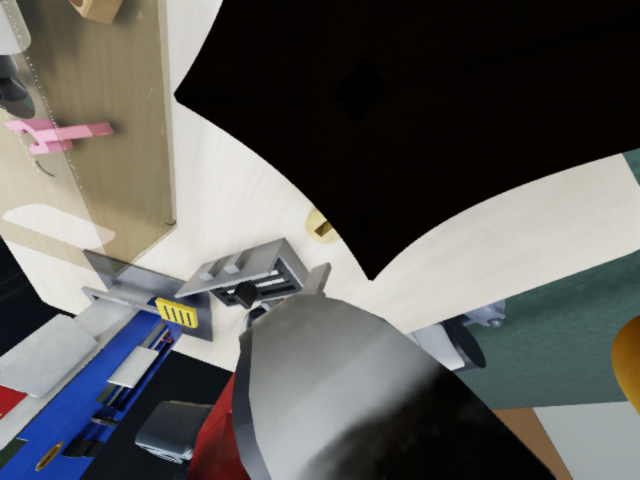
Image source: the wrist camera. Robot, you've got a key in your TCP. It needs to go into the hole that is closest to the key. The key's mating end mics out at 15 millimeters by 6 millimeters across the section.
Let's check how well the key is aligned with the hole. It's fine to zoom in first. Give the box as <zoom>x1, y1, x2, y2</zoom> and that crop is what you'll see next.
<zoom>280, 200, 390, 310</zoom>
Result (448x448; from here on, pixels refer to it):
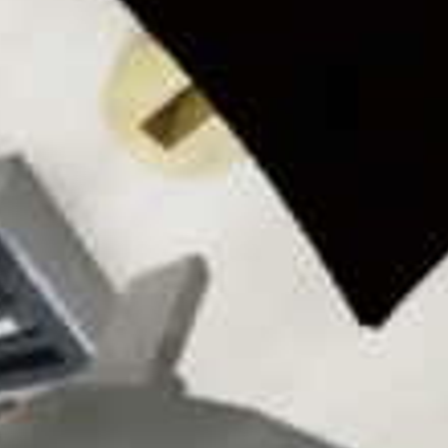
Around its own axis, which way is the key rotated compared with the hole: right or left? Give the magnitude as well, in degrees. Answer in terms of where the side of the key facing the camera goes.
right, 8°
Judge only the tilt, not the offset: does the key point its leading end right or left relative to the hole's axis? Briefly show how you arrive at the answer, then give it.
Leading end at [175, 263]
10 mm back along its center line: [152, 318]
If it were straight, that would be at [165, 320]
The difference has a component of 13.8 px left
At about 7.93 px/mm, that's 13.8 / 7.93 = 1.7 mm
Its rear end leans asin(1.7 / 10) = 10° that way, so its leading end points right
Final answer: right
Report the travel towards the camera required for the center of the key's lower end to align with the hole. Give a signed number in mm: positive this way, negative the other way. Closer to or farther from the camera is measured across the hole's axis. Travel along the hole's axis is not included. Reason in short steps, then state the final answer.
Leading end at [175, 263], hole at [183, 113]
Gap along the axis ≈ 37.9 mm
Pushed straight in, it lands at [202, 109]
Its miss has a component of 7.4 px closer to the camera
Scale that way ≈ 4.7 px/mm
Offset = 7.4 / 4.7 = 1.6 mm
Final answer: -1.6
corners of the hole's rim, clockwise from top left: [137, 126], [200, 72], [232, 100], [167, 151]
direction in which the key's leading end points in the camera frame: [0.31, -0.59, 0.75]
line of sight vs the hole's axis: 35°
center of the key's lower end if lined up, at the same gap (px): [151, 267]
